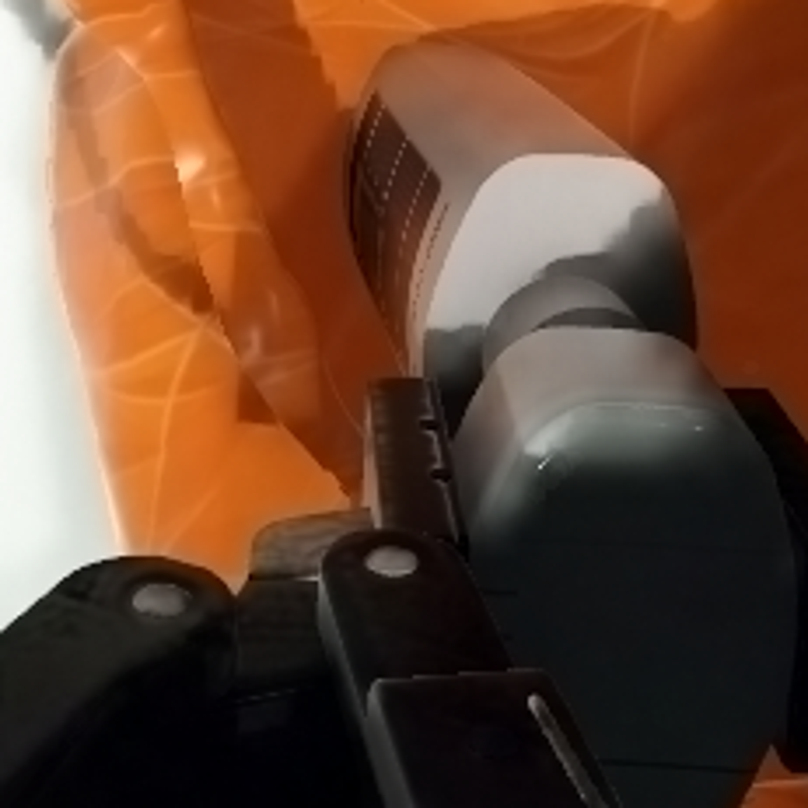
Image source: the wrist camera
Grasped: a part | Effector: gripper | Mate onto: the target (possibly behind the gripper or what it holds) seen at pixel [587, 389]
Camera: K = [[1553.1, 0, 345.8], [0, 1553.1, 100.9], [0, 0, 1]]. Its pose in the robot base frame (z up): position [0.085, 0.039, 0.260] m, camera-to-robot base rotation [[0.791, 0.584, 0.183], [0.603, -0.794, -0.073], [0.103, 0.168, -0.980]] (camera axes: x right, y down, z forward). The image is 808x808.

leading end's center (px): [583, 542]
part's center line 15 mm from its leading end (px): [613, 622]
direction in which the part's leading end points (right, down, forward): [-0.03, -0.20, 0.98]
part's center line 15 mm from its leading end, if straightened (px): [625, 617]
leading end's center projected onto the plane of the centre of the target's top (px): [561, 503]
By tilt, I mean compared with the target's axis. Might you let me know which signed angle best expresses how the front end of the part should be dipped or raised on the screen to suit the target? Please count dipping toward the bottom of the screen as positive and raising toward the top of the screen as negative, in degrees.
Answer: +2°
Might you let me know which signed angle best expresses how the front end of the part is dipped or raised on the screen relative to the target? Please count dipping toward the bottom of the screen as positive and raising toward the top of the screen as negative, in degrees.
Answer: -2°
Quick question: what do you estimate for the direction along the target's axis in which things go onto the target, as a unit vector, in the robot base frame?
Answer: [0.00, 0.00, -1.00]
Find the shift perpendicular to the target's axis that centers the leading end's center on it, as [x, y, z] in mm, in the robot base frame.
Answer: [-5.6, 11.5, 0.0]
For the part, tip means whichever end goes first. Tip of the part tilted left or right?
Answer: Right
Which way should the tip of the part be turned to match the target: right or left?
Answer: Left
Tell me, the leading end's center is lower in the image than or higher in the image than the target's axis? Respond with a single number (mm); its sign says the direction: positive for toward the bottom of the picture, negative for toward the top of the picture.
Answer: 12.5
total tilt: 5°
